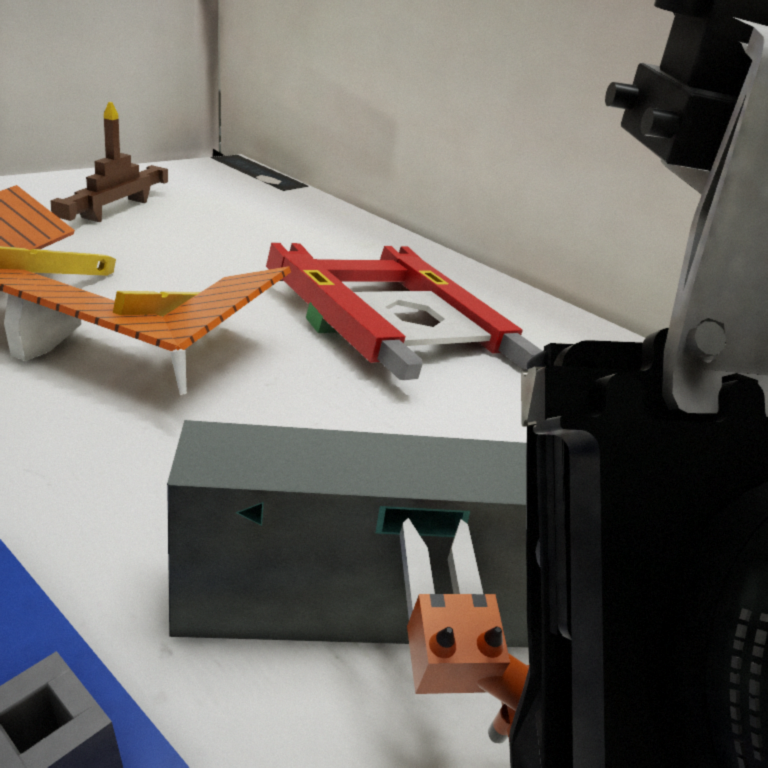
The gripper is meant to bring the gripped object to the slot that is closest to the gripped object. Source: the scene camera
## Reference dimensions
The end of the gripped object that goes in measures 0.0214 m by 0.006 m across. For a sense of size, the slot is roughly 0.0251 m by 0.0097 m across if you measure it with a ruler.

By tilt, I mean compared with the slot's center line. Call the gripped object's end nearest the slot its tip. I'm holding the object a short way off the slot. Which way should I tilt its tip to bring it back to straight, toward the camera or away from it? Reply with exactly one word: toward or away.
away
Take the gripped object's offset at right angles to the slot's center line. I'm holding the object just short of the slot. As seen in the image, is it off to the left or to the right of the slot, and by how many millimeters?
To the right, 3.1 mm
